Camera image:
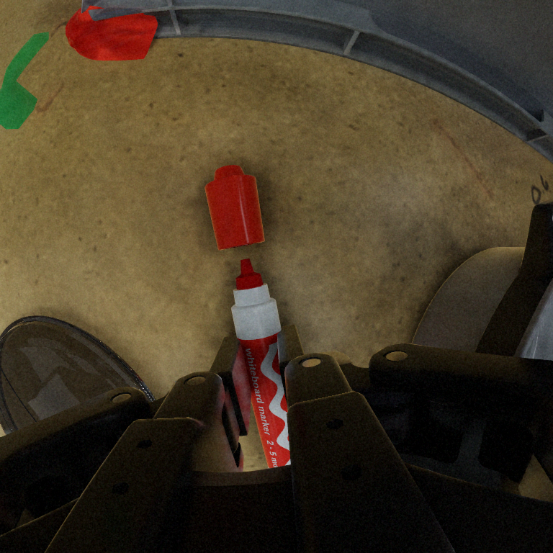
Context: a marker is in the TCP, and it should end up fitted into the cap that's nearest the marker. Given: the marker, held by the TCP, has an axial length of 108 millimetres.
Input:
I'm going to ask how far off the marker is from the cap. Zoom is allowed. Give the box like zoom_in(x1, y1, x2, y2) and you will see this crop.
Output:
zoom_in(150, 210, 290, 350)
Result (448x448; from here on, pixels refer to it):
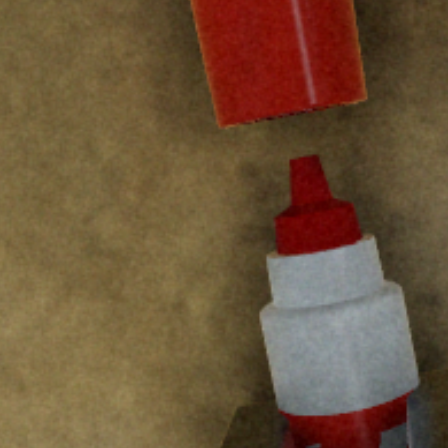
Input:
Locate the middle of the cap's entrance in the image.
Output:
(293, 114)
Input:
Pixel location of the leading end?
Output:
(303, 156)
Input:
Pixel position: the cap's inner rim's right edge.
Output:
(353, 102)
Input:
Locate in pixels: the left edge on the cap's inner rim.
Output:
(232, 126)
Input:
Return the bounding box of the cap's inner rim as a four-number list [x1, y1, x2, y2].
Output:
[232, 102, 353, 126]
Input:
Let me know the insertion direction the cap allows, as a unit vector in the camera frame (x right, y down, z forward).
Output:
[-0.18, -0.98, -0.11]
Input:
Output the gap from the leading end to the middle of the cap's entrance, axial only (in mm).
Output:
5
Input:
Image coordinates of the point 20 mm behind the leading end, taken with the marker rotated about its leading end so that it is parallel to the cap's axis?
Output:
(338, 331)
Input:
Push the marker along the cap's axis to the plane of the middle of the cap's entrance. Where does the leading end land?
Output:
(295, 113)
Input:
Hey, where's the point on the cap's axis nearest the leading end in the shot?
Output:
(301, 157)
